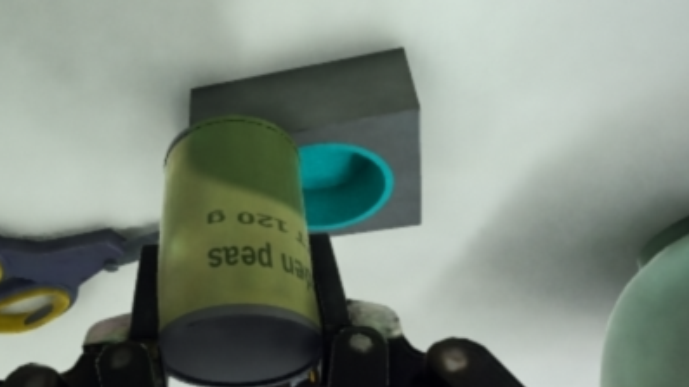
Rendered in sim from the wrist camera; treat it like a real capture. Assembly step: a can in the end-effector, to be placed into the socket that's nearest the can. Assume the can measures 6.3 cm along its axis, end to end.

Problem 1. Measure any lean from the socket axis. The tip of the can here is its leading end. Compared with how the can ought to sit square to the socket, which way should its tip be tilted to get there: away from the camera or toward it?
Toward it
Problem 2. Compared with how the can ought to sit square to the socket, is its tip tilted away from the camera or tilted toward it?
Away from the camera
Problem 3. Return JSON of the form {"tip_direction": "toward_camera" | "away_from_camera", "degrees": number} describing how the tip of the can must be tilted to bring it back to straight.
{"tip_direction": "toward_camera", "degrees": 2}
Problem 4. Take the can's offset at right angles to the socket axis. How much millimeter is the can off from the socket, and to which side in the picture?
28.3 mm to the left
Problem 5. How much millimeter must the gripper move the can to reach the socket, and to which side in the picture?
28.3 mm to the right
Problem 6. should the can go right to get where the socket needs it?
yes
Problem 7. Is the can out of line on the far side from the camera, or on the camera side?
On the camera side, 26.4 mm.
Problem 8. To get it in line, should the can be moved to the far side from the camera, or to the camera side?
To the far side from the camera, 26.4 mm.
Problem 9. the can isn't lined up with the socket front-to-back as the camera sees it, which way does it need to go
back, away from the camera
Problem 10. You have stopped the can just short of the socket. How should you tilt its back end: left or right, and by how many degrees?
Left, 2°
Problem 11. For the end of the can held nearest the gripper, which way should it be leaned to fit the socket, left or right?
left
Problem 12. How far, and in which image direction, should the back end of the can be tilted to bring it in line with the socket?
2° to the left
